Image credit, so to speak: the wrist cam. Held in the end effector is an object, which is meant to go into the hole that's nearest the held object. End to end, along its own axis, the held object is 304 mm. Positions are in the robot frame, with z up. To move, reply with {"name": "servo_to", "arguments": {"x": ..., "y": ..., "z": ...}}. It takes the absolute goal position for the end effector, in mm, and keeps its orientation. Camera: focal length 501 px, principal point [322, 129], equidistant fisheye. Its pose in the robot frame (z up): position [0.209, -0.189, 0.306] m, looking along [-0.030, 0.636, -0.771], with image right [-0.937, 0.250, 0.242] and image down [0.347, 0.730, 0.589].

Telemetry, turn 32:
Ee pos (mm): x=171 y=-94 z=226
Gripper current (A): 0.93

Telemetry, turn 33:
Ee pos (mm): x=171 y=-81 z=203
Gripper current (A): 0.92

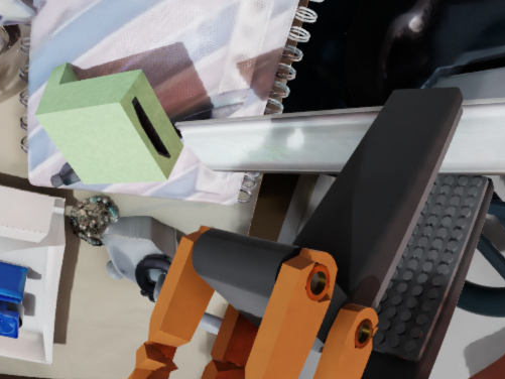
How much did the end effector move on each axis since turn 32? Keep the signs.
x=0 y=13 z=-23
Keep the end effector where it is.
{"name": "servo_to", "arguments": {"x": 171, "y": -81, "z": 203}}
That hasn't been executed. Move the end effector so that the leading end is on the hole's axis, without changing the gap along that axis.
{"name": "servo_to", "arguments": {"x": 166, "y": -84, "z": 192}}
